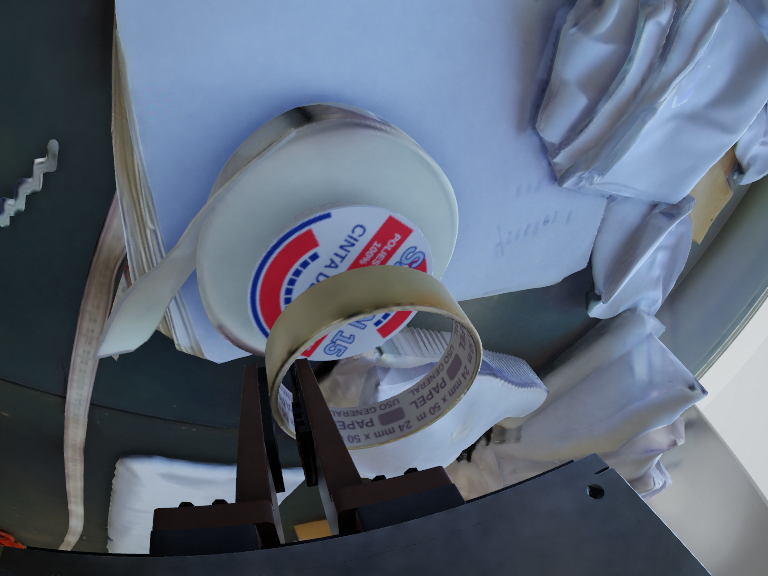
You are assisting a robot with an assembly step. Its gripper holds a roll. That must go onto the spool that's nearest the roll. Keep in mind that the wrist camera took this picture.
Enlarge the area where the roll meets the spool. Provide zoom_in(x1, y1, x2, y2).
zoom_in(100, 90, 480, 470)
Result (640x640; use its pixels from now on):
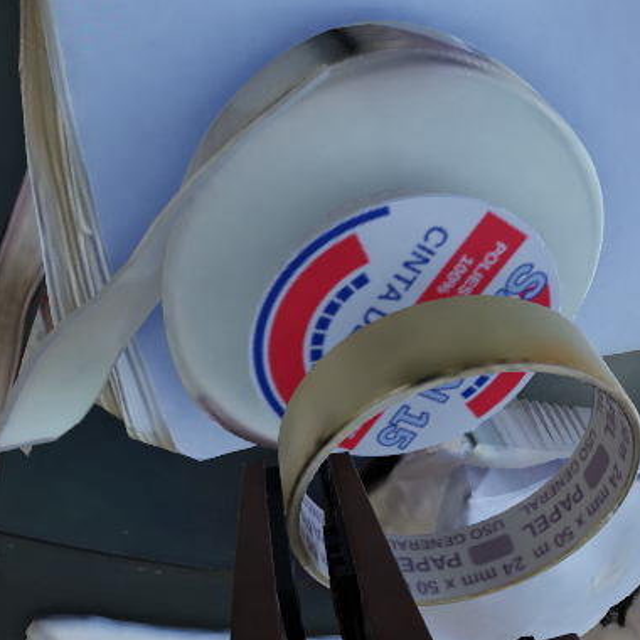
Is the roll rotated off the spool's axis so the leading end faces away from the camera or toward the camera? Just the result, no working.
Away
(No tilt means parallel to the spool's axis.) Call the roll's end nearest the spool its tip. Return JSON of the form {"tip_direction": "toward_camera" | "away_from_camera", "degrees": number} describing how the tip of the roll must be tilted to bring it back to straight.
{"tip_direction": "toward_camera", "degrees": 4.5}
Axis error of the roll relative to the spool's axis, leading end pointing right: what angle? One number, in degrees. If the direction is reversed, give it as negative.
2.9
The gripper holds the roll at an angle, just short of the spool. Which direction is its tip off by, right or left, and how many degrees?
Right, 2.9 degrees
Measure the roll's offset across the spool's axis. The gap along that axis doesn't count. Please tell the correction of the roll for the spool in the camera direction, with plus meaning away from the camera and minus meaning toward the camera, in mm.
-12 mm
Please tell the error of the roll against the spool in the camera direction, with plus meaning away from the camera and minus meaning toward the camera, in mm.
+12 mm
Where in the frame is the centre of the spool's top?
(413, 345)
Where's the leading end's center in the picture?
(448, 437)
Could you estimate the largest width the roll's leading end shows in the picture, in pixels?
336 px
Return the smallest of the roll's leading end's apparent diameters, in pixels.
232 px
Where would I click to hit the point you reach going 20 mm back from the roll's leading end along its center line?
(472, 501)
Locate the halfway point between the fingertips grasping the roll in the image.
(303, 509)
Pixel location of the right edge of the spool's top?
(564, 279)
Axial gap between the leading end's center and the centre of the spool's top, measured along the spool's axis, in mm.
21 mm
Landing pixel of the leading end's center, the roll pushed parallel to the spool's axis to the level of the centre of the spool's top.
(422, 379)
